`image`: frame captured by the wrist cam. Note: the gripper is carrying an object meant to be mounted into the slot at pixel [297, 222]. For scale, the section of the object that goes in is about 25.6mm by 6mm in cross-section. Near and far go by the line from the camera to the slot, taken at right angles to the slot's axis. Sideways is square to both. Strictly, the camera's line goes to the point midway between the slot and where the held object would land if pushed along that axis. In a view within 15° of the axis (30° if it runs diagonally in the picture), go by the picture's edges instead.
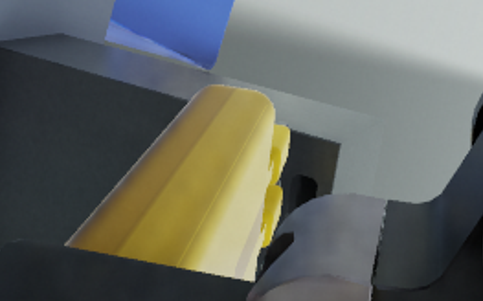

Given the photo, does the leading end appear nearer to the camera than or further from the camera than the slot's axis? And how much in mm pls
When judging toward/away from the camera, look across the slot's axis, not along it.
10 mm nearer
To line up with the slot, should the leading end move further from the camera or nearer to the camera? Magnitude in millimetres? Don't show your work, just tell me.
10 mm further
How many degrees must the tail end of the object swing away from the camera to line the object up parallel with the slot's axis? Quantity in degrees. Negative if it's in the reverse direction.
10
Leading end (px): x=278, y=162
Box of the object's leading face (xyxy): [269, 121, 288, 203]
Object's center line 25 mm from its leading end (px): x=263, y=198
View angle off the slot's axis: 28 degrees
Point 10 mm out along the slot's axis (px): x=282, y=233
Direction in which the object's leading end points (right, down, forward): [0.17, -0.21, 0.96]
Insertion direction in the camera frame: [0.44, -0.09, 0.90]
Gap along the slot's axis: 11 mm
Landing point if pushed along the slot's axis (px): x=295, y=153
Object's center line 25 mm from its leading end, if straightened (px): x=235, y=184
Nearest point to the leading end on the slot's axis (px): x=280, y=234
